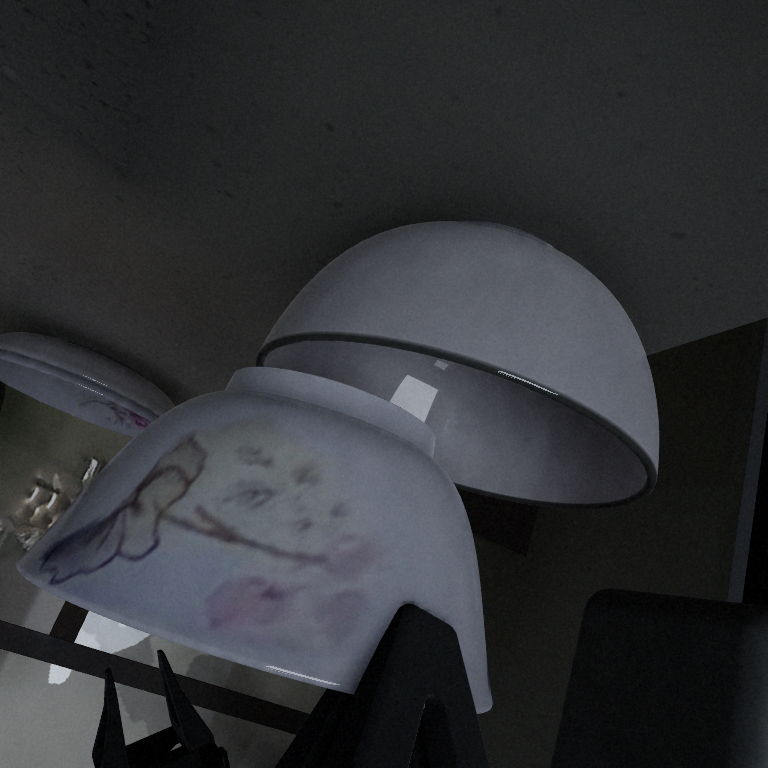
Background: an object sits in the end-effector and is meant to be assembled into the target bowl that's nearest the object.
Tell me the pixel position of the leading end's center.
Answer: [334, 409]
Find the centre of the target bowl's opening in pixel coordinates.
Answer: [442, 438]
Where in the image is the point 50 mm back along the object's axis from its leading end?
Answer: [273, 594]
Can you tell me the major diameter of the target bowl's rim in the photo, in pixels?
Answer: 401 px
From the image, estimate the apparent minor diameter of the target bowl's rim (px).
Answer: 117 px
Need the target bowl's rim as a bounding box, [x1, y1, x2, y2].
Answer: [262, 342, 646, 507]
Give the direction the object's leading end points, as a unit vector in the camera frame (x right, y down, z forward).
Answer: [0.28, -0.91, 0.30]
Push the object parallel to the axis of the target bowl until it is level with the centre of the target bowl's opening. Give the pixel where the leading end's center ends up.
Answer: [338, 399]
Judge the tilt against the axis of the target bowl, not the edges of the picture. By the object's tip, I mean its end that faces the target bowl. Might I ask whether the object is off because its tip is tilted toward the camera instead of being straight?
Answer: Yes
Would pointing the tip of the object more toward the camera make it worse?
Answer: Yes
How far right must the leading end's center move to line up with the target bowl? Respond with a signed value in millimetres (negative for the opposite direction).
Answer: 30.7
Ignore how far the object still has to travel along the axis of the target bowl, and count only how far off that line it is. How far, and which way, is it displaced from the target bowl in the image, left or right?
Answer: 30.7 mm left
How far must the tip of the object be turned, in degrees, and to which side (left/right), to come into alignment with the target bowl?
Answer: 2 degrees, right
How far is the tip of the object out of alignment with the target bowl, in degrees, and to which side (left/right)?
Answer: 2 degrees, left
